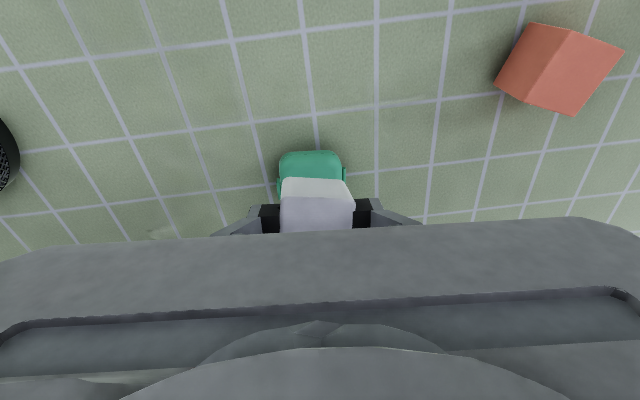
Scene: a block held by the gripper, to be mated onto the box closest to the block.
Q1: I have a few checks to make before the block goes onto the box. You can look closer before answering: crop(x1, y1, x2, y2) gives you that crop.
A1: crop(200, 90, 400, 290)
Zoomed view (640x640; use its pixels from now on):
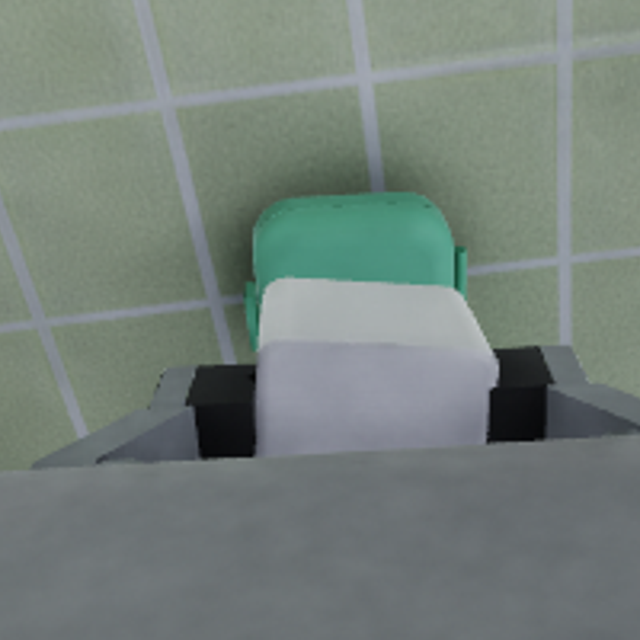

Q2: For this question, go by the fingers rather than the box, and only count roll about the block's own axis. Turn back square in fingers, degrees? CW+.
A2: -7.3°

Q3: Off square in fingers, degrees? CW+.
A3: +7.3°

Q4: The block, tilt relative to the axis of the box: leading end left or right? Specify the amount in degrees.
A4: Right, 1.5°
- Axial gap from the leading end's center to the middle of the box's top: 0.0323 m

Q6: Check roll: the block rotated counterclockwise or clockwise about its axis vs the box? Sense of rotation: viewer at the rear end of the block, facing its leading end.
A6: Clockwise
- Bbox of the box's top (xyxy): [261, 229, 446, 425]

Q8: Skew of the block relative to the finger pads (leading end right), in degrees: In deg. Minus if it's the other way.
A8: 0.5
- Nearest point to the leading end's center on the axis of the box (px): (368, 437)
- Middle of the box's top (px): (360, 333)
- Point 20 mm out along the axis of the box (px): (365, 394)

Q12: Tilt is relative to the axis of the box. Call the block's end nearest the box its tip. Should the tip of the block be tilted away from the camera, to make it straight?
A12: No

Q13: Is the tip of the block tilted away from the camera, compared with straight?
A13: Yes
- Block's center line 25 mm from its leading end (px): (360, 441)

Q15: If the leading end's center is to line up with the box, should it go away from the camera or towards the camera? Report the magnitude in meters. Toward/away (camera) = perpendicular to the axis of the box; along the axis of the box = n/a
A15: Away, 0.0160 m

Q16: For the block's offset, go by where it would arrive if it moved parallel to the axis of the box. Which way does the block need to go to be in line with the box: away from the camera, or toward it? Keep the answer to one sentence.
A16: It needs to go away from the camera.
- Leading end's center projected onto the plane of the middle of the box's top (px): (352, 267)
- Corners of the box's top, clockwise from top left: (261, 242), (446, 229), (446, 413), (285, 425)
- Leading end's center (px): (359, 367)
